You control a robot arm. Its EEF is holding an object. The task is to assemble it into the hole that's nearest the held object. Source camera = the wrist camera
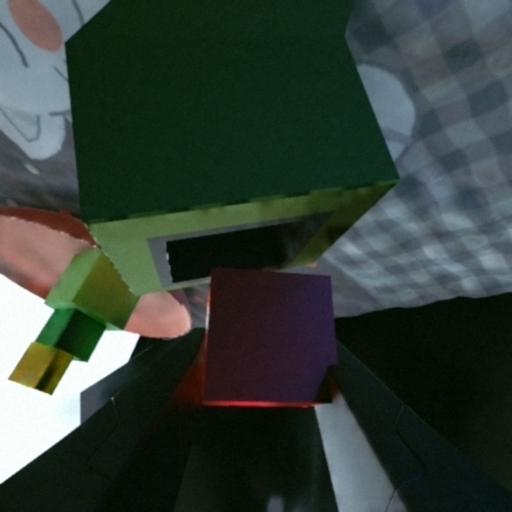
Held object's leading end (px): [262, 290]
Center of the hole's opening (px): [235, 255]
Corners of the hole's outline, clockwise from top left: [163, 241], [317, 218], [282, 263], [172, 283]
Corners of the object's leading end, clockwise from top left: [211, 266], [330, 275], [298, 307], [207, 302]
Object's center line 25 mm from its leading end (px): [261, 383]
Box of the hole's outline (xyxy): [163, 218, 317, 283]
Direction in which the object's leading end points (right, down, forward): [0.01, -0.91, 0.41]
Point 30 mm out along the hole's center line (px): [263, 379]
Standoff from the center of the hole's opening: 7.3 mm
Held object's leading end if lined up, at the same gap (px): [242, 283]
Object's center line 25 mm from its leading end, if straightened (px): [284, 381]
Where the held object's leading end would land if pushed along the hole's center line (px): [256, 266]
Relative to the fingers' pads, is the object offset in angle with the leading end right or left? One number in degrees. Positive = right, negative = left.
-0.3
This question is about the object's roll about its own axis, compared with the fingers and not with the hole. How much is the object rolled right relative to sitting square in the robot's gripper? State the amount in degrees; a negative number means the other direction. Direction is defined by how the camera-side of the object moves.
10.4
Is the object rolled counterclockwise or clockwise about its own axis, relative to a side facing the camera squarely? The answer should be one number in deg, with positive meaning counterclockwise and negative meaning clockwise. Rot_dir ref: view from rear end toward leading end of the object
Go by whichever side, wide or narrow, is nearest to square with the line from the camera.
-10.1
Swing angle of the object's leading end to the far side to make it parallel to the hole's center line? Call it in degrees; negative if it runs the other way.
-8.2
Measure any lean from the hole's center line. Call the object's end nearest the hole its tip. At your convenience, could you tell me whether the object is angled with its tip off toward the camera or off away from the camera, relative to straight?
Away
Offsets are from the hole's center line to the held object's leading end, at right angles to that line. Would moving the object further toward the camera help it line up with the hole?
Yes
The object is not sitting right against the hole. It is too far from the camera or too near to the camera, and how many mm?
Too far from the camera, by 15.0 mm.
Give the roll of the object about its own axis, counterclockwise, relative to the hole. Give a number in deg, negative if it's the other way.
-0.2
